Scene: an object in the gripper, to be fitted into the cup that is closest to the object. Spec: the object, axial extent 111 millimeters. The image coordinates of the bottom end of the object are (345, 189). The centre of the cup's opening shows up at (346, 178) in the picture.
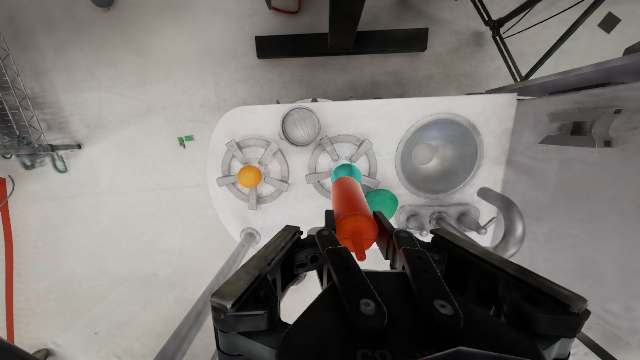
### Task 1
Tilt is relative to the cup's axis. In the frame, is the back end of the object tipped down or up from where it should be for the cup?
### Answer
down
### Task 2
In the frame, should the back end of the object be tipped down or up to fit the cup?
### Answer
up
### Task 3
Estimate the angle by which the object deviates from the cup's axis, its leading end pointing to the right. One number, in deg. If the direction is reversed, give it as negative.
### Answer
0
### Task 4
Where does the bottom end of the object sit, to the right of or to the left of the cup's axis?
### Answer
left
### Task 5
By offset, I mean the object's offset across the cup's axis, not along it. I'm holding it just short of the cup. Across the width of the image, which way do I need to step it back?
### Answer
To the right.
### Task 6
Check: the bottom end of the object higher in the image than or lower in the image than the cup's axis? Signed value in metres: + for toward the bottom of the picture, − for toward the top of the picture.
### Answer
-0.0054
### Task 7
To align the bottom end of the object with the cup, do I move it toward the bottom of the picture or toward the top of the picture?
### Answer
down
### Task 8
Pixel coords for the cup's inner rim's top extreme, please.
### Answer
(346, 163)
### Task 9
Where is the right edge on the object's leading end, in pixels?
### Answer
(360, 190)
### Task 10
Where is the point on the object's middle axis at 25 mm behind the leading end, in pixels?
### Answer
(347, 199)
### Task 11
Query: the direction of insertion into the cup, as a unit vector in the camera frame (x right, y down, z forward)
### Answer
[0.02, -0.24, 0.97]
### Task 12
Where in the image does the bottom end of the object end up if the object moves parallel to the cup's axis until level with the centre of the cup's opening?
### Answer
(340, 174)
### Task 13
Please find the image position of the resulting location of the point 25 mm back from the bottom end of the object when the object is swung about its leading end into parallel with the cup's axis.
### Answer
(347, 196)
